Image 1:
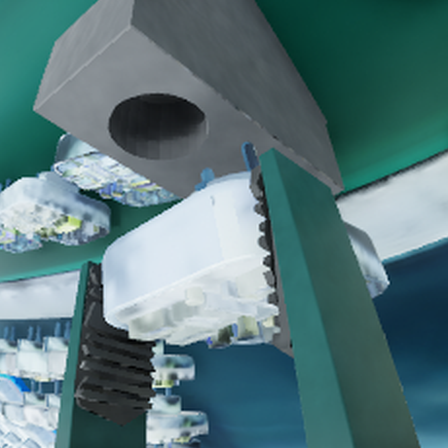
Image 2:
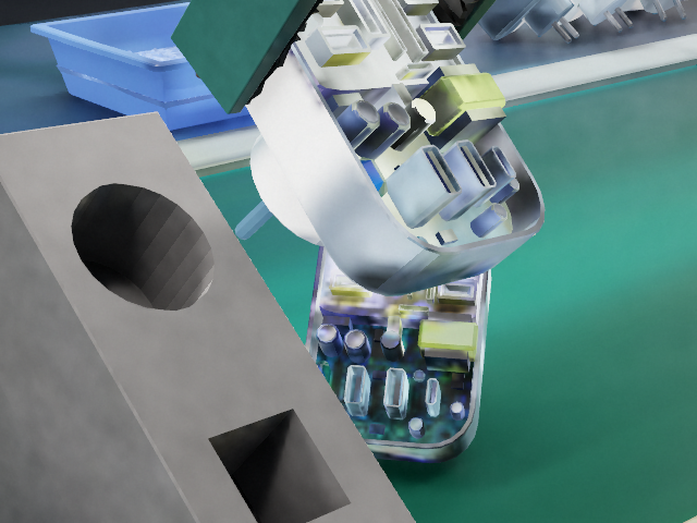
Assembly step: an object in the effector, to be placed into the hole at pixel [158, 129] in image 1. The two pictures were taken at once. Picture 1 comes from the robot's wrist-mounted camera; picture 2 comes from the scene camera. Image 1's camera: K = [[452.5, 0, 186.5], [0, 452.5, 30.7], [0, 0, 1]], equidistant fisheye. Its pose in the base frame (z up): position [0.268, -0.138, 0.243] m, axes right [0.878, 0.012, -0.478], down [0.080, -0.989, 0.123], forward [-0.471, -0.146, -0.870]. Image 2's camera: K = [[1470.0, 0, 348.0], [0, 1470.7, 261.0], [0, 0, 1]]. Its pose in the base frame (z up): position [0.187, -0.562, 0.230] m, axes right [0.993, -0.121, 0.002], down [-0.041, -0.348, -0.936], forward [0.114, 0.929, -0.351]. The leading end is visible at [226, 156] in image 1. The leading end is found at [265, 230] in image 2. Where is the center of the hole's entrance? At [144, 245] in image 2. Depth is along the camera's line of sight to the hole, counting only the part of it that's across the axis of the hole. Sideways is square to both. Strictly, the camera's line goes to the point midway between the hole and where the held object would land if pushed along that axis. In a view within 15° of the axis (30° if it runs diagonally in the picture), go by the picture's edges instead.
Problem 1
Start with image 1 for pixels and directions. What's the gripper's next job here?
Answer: Swing the object's tail end 6° left, pivoting on its leading end. Move the object 25.2 mm left and 4.8 mm to the far side. Then slide it straight in.
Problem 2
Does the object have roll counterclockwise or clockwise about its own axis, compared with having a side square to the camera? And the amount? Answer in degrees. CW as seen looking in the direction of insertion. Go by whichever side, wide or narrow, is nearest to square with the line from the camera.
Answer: counterclockwise, 32°
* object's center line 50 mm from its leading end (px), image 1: [256, 285]
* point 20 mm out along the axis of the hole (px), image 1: [156, 170]
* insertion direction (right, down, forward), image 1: [-0.02, -0.59, 0.81]
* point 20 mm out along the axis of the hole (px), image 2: [177, 198]
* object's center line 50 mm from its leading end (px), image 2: [382, 117]
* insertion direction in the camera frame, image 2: [-0.50, 0.58, 0.65]
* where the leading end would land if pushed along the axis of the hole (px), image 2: [233, 271]
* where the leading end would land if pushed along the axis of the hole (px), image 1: [222, 119]
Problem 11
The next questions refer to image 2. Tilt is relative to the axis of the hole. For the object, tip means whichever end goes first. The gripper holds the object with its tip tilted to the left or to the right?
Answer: The tip is tilted to the left.
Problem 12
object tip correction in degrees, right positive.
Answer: 6
